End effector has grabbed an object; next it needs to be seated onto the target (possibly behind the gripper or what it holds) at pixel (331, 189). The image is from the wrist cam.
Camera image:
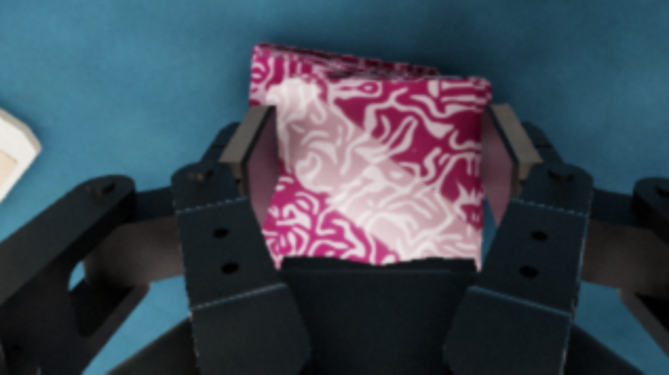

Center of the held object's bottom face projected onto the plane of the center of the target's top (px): [385, 190]
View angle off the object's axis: 27.7 degrees

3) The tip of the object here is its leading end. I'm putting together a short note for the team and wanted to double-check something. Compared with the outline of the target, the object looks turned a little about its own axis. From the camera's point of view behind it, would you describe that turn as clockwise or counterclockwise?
Counterclockwise

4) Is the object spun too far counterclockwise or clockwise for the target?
Counterclockwise
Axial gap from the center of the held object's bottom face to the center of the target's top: 12.8 mm

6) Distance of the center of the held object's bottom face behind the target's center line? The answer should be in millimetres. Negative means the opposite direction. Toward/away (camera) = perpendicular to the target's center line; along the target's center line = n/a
-2.8

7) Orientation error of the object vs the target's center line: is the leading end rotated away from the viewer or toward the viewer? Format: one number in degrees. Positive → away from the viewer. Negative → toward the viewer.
15.7

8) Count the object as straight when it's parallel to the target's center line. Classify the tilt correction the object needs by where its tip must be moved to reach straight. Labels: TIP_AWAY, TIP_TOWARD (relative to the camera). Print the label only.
TIP_TOWARD
